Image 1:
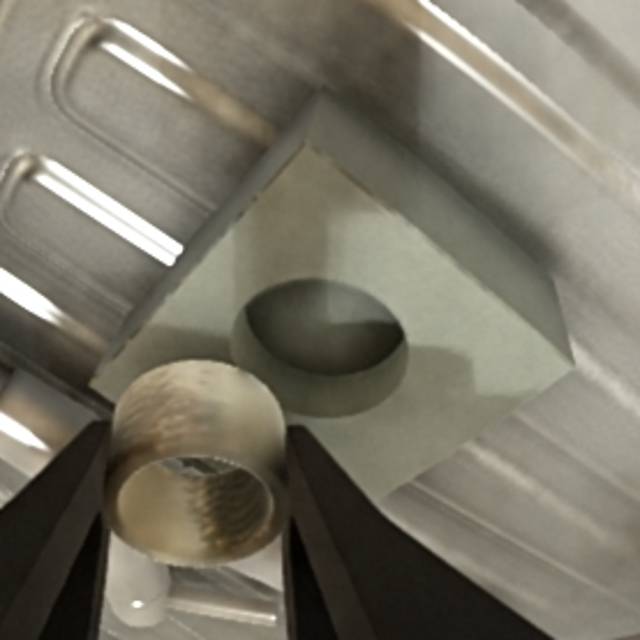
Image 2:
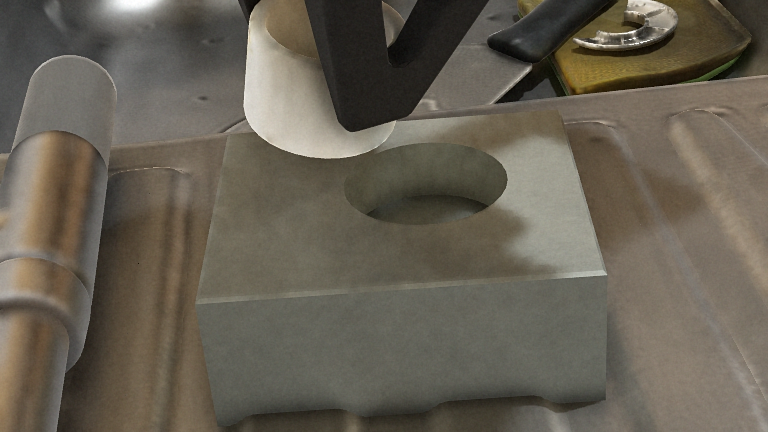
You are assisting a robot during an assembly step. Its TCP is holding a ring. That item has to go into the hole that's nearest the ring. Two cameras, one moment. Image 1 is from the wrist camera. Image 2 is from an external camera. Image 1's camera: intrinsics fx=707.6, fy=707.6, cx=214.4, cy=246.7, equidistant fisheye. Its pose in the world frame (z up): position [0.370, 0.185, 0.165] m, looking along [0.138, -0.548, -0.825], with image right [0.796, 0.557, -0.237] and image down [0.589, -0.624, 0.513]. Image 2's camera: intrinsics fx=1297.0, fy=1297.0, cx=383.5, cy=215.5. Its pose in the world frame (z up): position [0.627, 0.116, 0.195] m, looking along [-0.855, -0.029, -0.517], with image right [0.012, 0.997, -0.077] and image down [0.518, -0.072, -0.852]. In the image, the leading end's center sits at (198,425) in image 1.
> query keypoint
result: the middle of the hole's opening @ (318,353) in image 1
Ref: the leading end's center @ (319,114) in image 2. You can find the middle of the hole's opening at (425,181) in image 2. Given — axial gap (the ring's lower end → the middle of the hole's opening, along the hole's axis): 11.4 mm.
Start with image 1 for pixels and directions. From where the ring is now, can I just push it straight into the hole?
No. Swing the ring's back end 12° left and 7° farther from the camera, pivoting on its leading end. Shift the ring 16.5 mm right and 13.5 mm closer to the camera. Then guide it straight in.
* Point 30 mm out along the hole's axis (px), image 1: (291,486)
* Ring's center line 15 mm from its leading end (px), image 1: (196,487)
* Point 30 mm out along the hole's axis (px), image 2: (415,36)
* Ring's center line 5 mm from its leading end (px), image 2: (322,92)
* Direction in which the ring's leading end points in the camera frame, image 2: [-0.12, 0.77, 0.63]
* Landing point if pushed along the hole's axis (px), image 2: (325,166)
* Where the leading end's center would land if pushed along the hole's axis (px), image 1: (214,382)

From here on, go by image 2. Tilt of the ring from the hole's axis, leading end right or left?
Left
